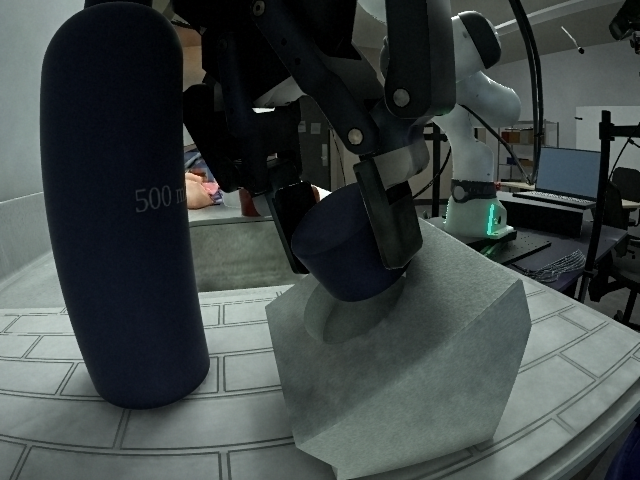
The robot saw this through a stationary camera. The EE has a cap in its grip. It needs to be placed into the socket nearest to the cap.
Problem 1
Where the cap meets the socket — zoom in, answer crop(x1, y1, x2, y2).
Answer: crop(240, 160, 490, 410)
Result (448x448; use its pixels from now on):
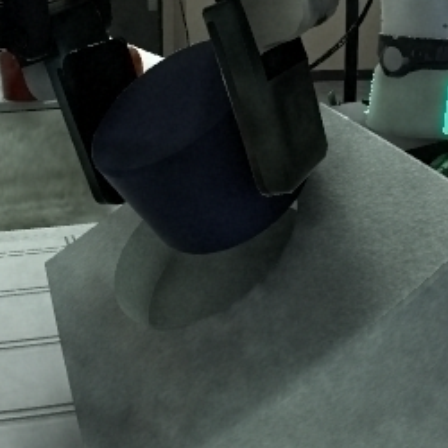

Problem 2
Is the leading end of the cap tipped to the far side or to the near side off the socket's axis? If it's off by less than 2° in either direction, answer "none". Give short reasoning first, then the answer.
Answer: If it were straight, the cap would be seen about 57° from end-on
It's seen about 53° from end-on
Its rear end leans 57 - 53 = 4° to the near side, so its leading end points to the far side
So: far side

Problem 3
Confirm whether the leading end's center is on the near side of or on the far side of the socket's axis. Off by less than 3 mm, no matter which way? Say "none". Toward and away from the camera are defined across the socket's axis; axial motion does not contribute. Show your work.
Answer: Leading end at (231, 183), socket at (200, 238)
Gap along the axis ≈ 1.5 mm
Pushed straight in, it lands at (234, 187)
Its miss has a component of 21.1 px to the far side
Scale that way ≈ 2.47 px/mm
Offset = 21.1 / 2.47 = 8.5 mm
So: far side

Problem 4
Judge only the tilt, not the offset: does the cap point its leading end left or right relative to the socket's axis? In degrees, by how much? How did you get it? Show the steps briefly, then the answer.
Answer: Leading end at (231, 183)
20 mm back along its center line: (187, 123)
If it were straight, that would be at (188, 120)
The difference has a component of 2.2 px left
At about 4.56 px/mm, that's 2.2 / 4.56 = 0.5 mm
Its rear end leans asin(0.5 / 20) = 1° that way, so its leading end points right
So: right, 1°

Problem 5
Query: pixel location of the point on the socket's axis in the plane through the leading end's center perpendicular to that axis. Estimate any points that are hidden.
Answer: (197, 234)
